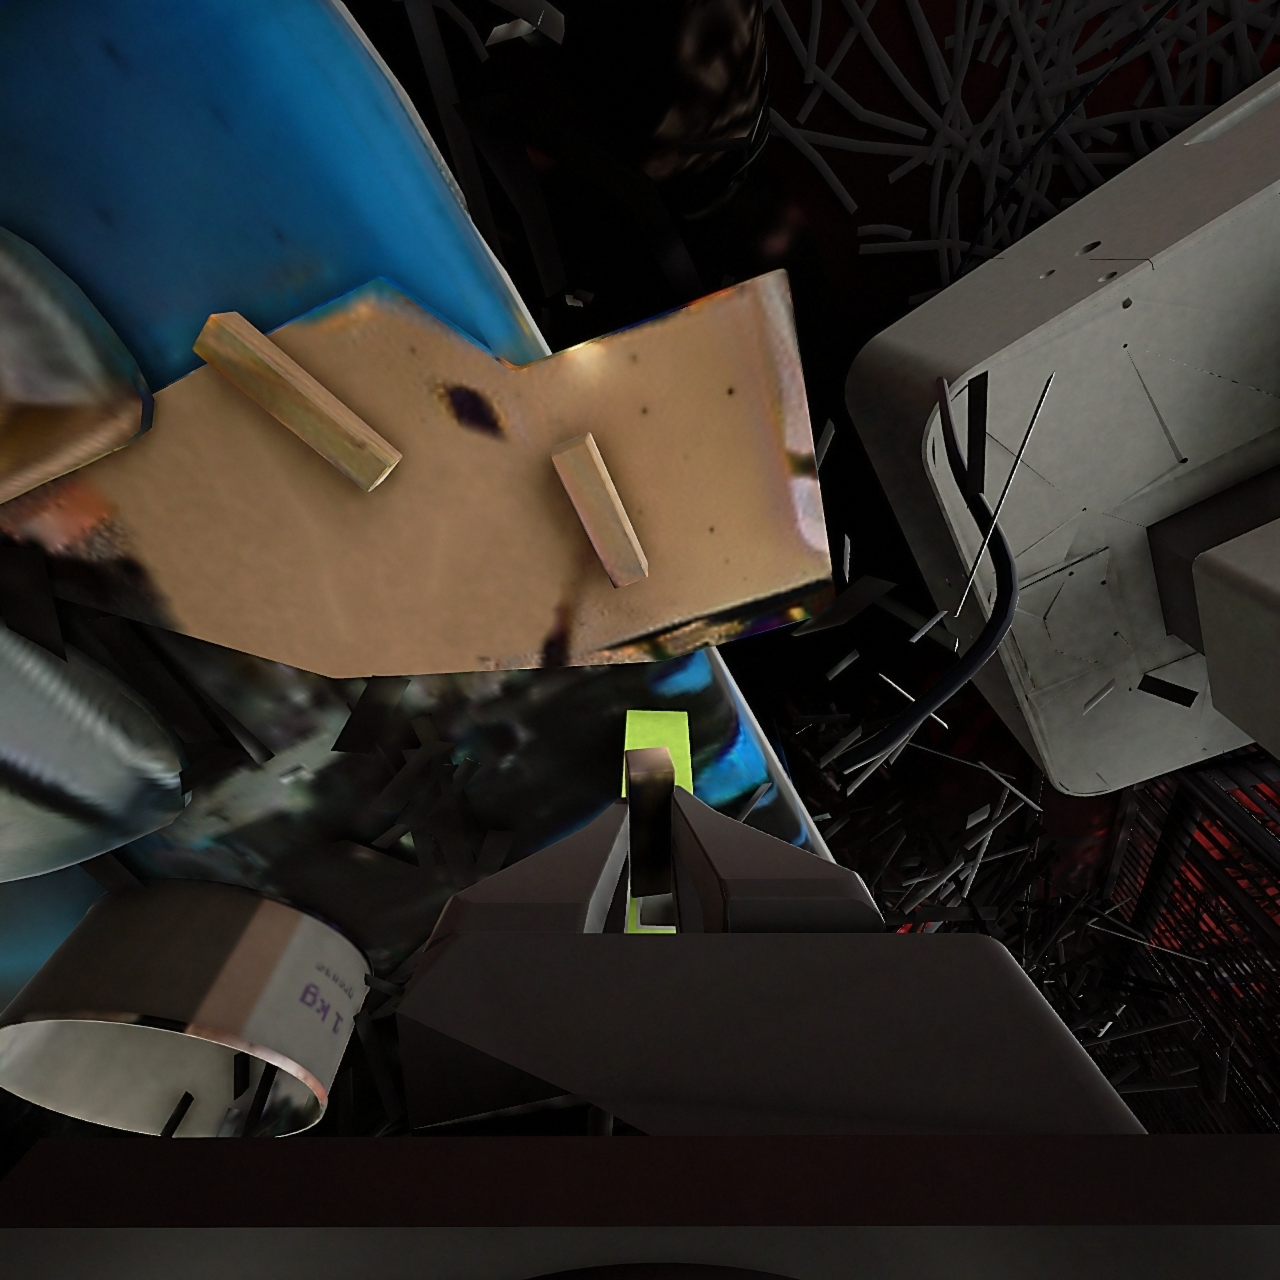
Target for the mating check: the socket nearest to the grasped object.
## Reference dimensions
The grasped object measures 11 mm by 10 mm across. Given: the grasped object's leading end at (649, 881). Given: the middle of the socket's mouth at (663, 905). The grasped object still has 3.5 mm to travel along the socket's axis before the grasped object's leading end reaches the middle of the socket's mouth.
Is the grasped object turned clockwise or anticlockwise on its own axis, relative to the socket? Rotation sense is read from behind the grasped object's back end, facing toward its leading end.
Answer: Anticlockwise
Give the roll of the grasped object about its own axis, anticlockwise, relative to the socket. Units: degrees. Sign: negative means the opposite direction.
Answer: +9
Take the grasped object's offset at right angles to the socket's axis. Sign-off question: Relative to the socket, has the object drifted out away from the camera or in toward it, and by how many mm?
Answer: Out away from the camera, 4 mm
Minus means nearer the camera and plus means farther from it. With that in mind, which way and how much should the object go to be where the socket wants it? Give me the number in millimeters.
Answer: -4 mm
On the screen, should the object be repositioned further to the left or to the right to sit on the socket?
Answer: It should be repositioned further to the right.
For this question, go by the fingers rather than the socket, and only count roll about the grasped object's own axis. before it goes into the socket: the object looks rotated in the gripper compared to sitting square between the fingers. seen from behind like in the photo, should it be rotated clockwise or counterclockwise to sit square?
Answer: clockwise
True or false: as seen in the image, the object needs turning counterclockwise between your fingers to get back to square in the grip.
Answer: False
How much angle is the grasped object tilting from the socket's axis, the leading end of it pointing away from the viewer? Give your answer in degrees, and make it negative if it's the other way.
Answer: -10
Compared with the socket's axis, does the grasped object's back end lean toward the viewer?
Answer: No
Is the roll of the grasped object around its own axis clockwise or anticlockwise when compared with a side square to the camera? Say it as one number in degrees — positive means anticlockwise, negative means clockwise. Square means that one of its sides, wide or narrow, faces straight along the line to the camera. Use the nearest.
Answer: +8
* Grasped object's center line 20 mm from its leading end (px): (649, 824)
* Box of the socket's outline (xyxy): [639, 885, 686, 926]
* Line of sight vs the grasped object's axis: 42°
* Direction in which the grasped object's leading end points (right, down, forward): [0.01, 0.91, 0.41]
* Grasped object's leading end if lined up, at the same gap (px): (663, 898)
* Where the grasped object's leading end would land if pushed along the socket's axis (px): (649, 889)
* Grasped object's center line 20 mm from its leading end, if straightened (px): (651, 835)
